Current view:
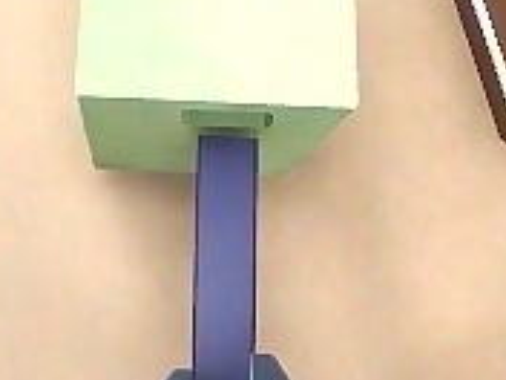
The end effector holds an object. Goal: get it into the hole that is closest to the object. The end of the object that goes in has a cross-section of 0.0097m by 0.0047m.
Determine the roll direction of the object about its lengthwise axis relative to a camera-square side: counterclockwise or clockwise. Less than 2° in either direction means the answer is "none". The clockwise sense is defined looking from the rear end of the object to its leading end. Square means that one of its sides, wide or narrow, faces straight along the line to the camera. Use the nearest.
Clockwise
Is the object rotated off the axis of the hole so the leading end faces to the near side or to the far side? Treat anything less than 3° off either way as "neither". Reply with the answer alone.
neither
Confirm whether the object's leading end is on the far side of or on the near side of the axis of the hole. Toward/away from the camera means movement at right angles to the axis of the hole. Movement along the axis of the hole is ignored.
Far side
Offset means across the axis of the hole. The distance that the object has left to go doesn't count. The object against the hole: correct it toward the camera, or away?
toward the camera
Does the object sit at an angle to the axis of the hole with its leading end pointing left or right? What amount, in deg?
1° right
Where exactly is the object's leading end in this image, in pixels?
[228, 136]
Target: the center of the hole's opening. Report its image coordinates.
[227, 119]
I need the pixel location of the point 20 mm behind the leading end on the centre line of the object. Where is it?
[225, 268]
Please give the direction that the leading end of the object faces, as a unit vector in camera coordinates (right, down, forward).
[0.02, -0.97, 0.25]
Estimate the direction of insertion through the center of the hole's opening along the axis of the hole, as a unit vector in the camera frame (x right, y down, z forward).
[0.01, -0.97, 0.24]
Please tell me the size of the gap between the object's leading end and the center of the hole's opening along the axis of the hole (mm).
1
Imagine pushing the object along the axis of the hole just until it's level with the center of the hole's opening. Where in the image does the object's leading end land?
[228, 128]
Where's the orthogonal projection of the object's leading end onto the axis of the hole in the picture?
[227, 127]
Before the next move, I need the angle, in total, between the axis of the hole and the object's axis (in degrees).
1
